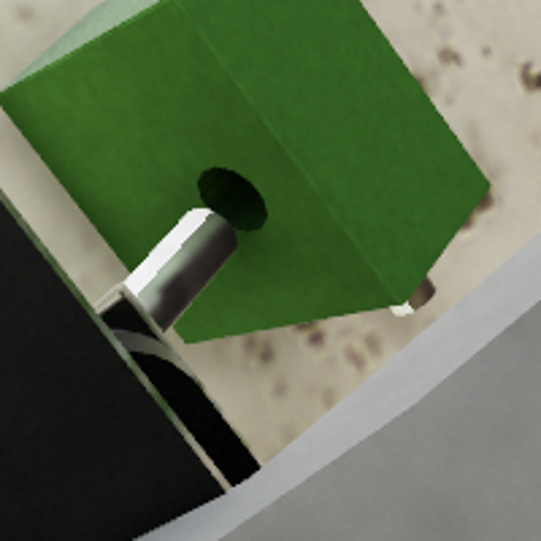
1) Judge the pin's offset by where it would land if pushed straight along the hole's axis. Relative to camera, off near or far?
Far

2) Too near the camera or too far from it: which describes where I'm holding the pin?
Too far from it.

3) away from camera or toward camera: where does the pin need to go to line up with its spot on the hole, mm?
toward camera, 7.7 mm

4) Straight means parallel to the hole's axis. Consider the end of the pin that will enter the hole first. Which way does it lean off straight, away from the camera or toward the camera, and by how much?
Away from the camera, 4°

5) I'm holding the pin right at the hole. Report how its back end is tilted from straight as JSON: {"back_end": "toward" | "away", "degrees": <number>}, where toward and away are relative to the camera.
{"back_end": "toward", "degrees": 4}

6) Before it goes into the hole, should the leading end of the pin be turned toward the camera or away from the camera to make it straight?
toward
